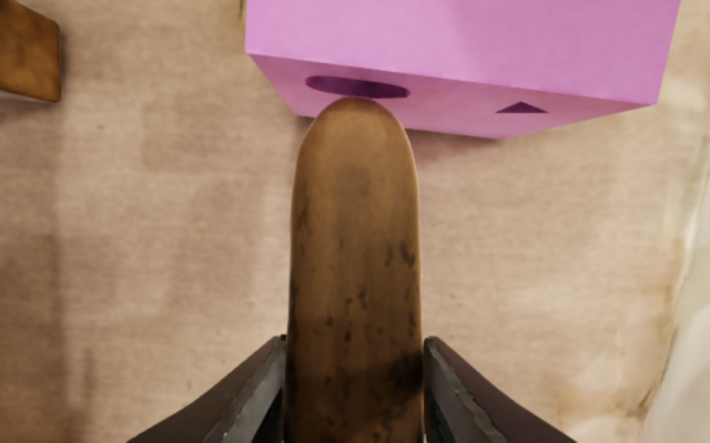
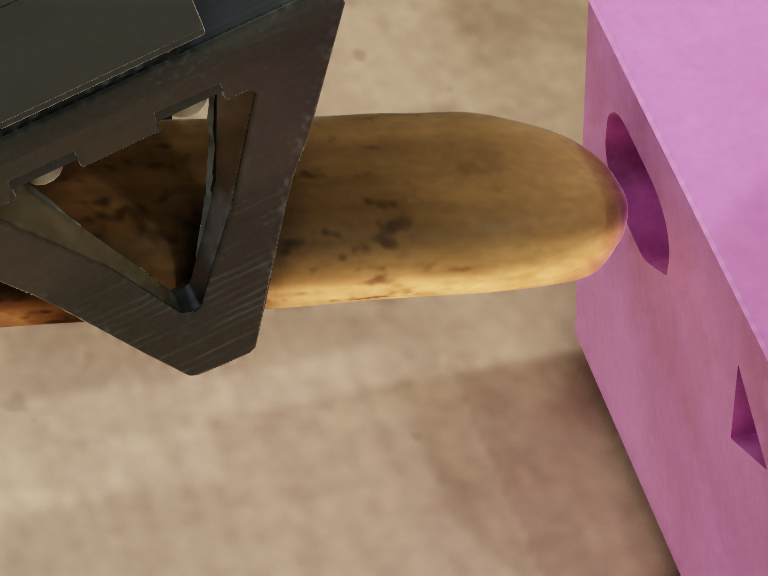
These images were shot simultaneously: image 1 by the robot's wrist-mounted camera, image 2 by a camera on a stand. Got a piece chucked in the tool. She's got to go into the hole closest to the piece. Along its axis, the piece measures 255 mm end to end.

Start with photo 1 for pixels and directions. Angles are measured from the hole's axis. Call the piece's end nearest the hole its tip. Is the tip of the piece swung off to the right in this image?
No.
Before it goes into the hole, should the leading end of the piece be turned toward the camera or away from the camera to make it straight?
toward
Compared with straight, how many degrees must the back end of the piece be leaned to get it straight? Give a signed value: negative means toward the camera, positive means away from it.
+15°
